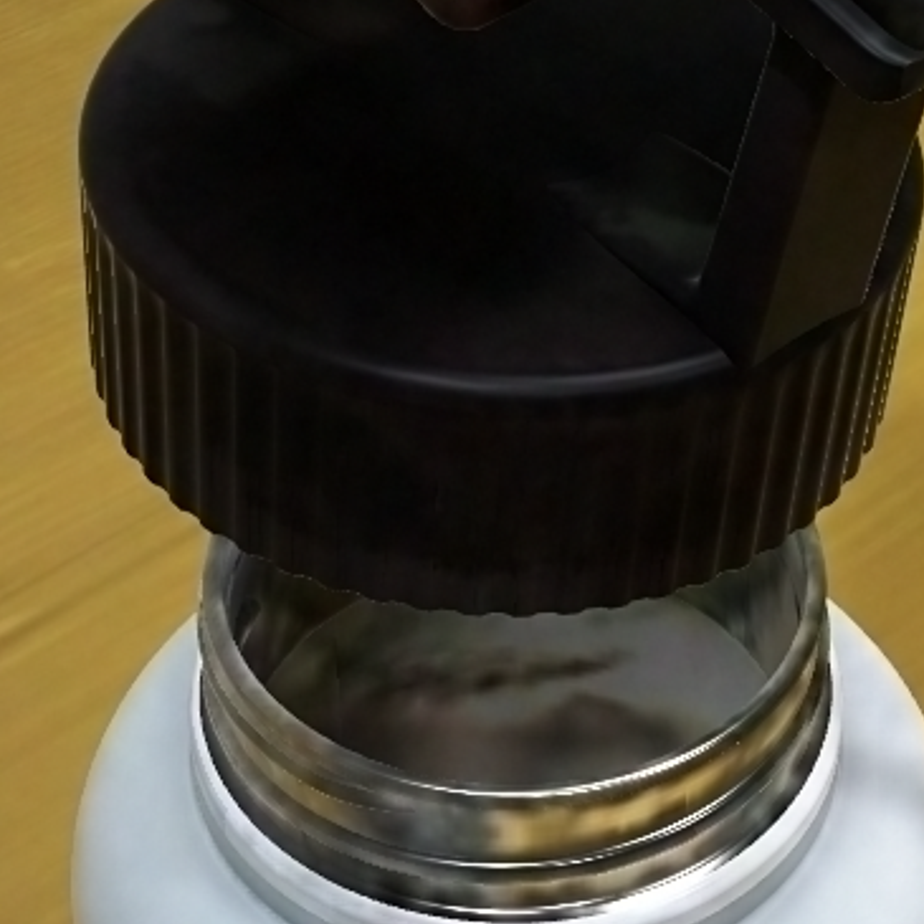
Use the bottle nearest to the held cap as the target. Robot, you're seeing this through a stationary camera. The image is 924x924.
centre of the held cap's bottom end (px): (495, 340)
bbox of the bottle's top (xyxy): [204, 362, 829, 796]
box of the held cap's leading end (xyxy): [91, 111, 886, 620]
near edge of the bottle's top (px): (518, 801)
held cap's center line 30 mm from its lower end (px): (514, 48)
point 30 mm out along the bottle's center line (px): (519, 311)
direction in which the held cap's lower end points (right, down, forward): [-0.10, 0.75, 0.66]
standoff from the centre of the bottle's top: 2.86 cm
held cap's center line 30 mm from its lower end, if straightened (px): (494, 45)
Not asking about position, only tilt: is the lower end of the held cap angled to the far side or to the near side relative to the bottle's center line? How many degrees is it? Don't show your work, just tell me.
0°
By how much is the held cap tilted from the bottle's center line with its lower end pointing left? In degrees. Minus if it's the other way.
3
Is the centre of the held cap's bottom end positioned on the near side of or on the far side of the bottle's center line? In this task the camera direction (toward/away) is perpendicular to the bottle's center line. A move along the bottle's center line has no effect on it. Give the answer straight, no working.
near side
